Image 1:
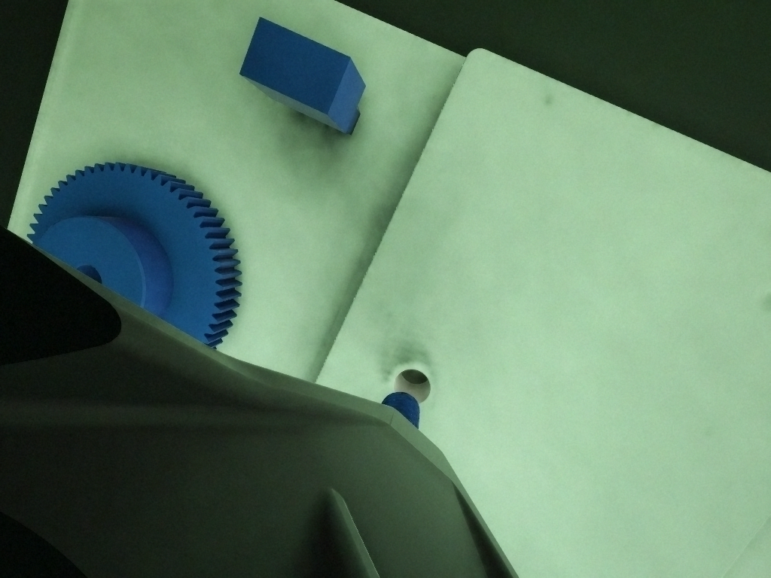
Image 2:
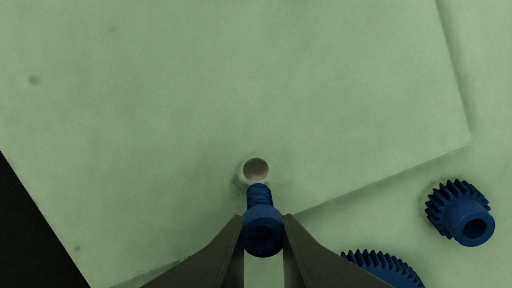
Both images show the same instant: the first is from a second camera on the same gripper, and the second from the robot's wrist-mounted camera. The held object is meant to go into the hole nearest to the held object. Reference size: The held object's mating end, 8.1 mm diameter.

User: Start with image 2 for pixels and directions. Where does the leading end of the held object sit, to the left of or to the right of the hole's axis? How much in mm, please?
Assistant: 0 mm
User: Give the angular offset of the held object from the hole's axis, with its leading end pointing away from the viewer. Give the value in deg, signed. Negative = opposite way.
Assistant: 2
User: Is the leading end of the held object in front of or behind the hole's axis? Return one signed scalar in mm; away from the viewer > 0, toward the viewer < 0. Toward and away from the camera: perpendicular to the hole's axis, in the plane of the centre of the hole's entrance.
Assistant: 2
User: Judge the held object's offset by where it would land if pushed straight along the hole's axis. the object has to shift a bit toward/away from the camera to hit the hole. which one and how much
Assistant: toward, 2 mm
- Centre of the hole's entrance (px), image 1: (411, 387)
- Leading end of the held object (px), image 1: (400, 409)
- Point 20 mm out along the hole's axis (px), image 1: (402, 425)
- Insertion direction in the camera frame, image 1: [0.16, -0.13, 0.98]
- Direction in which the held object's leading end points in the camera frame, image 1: [0.12, -0.14, 0.98]
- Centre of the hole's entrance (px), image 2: (255, 170)
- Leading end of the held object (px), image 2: (258, 194)
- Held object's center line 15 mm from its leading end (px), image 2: (261, 215)
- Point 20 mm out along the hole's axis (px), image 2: (260, 195)
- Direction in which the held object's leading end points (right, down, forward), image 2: [-0.04, -0.32, 0.95]
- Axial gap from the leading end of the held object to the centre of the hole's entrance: 16 mm
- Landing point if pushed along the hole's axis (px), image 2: (255, 174)
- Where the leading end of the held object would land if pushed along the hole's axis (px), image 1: (407, 382)
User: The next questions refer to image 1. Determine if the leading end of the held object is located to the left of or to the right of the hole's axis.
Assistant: Left
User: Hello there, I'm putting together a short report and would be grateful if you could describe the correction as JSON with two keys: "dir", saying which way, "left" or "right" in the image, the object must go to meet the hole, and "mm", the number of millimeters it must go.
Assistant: {"dir": "right", "mm": 1}
